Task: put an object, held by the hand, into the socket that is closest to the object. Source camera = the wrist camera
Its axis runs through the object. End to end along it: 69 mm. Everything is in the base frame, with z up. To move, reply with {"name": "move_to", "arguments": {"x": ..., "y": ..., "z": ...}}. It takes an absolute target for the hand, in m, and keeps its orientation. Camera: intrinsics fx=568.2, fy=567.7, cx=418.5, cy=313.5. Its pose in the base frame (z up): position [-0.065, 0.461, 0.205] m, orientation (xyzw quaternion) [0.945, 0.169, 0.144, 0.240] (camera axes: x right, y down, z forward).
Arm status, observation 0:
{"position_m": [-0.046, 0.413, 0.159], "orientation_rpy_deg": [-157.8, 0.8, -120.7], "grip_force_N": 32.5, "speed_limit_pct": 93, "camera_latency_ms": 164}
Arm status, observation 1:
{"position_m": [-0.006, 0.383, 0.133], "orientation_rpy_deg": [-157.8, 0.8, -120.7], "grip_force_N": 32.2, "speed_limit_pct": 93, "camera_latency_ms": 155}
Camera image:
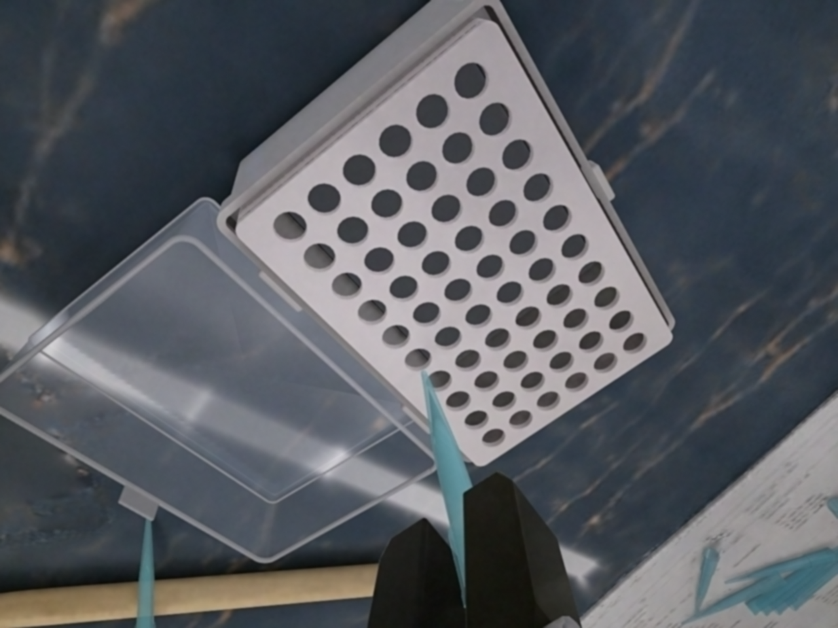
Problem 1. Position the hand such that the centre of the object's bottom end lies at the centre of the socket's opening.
{"name": "move_to", "arguments": {"x": -0.007, "y": 0.384, "z": 0.129}}
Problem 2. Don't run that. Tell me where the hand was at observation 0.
[-0.046, 0.413, 0.159]
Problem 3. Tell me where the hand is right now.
[-0.006, 0.383, 0.133]
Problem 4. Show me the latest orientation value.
[-157.8, 0.8, -120.7]
